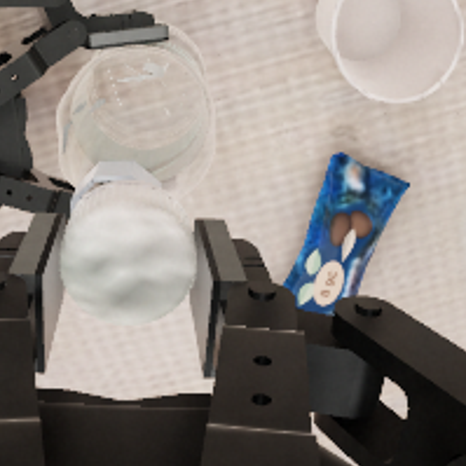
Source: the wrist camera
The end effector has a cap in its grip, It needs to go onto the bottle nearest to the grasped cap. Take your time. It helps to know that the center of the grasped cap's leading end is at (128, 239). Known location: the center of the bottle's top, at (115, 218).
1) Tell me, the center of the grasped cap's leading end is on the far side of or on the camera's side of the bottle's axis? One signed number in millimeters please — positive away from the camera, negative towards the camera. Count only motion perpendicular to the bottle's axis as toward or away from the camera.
-2.3

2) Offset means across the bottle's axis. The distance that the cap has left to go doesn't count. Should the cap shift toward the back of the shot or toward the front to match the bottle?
Toward the back

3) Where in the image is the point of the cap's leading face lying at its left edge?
(66, 227)

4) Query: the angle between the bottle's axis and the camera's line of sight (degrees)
23.2

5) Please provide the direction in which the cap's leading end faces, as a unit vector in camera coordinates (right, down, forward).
[0.00, -0.27, 0.96]

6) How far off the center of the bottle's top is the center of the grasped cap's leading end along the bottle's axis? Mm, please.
16.8 mm

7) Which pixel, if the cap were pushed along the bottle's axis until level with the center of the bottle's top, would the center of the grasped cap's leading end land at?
(133, 214)
